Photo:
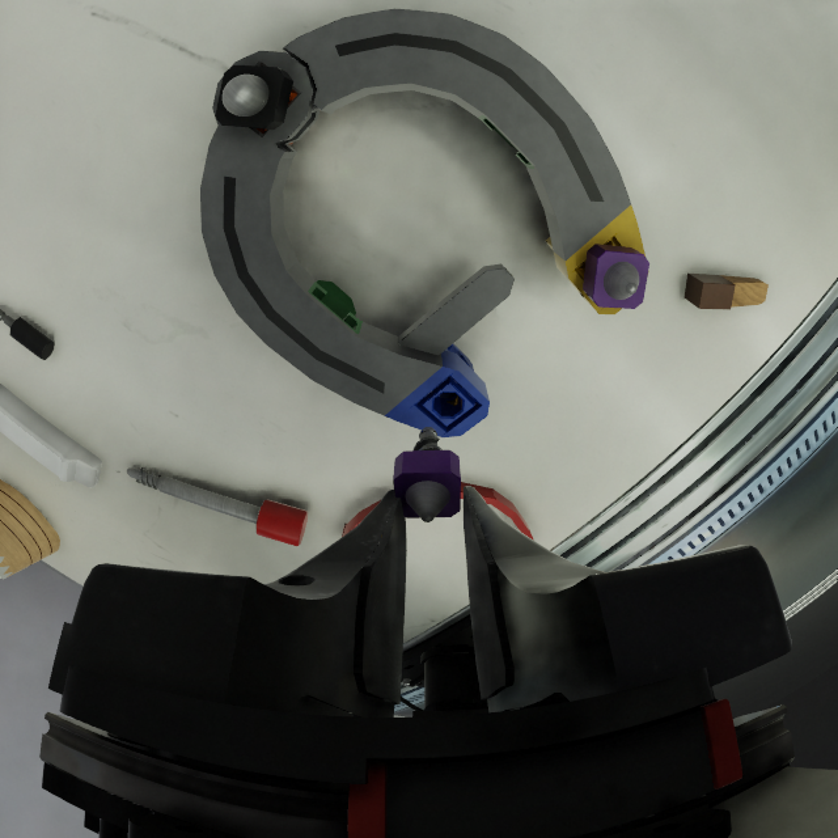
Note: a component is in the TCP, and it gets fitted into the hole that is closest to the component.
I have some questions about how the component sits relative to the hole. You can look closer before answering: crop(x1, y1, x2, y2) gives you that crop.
crop(360, 340, 510, 490)
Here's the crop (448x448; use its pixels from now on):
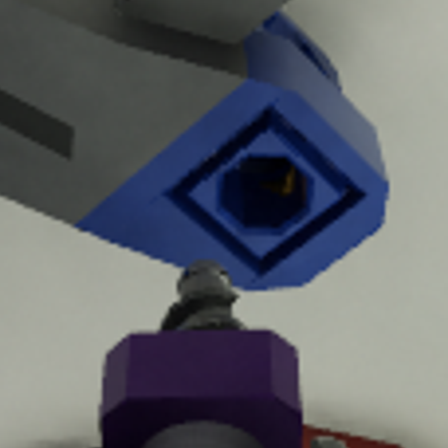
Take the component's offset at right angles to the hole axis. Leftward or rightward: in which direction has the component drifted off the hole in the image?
Leftward
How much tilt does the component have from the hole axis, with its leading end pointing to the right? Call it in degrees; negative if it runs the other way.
+1.0
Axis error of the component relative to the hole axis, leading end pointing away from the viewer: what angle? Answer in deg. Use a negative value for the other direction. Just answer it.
-0.8
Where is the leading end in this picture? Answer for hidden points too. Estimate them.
(204, 274)
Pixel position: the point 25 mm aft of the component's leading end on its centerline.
(203, 410)
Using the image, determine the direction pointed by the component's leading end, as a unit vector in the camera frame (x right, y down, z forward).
[0.02, -0.59, 0.81]
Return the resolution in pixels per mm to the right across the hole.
7.2
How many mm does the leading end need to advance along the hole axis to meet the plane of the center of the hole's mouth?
18 mm
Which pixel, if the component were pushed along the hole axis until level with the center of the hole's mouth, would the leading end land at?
(203, 195)
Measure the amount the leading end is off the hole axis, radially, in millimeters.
8 mm
